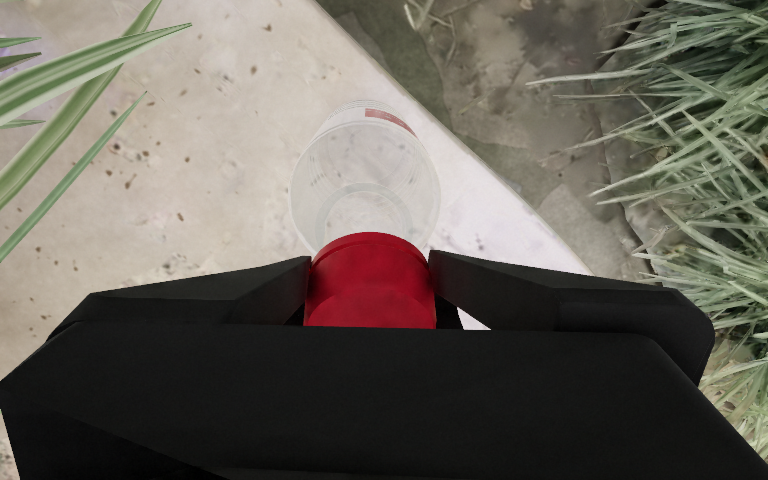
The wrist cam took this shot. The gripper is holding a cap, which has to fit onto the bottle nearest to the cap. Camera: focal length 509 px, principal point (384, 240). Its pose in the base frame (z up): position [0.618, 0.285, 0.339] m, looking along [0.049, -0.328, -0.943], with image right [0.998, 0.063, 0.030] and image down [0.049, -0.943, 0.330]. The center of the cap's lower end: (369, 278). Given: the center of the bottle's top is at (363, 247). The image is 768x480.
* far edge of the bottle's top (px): (363, 285)
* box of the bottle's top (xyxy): [322, 208, 404, 285]
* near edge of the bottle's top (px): (364, 207)
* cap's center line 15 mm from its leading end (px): (370, 322)
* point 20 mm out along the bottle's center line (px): (363, 273)
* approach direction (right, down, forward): [-0.03, -0.33, 0.94]

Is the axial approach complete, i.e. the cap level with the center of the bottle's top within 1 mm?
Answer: no
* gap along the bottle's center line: 23.8 mm
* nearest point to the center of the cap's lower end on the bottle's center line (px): (363, 279)
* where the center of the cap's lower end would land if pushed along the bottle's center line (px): (369, 247)

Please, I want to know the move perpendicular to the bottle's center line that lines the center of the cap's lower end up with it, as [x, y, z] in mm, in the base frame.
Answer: [-1.6, -0.2, 0.0]

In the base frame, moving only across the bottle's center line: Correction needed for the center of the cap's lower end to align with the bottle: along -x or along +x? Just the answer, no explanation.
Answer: -x

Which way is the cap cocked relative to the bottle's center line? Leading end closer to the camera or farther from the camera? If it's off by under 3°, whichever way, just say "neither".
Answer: closer

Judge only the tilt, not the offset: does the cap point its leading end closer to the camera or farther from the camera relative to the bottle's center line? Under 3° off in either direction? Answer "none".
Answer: closer

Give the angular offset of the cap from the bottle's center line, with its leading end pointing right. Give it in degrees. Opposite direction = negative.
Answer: -0.5

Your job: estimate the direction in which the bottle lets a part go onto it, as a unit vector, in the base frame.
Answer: [0.00, 0.00, -1.00]

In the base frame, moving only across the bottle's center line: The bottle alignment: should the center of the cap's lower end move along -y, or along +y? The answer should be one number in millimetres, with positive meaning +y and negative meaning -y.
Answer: -0.2
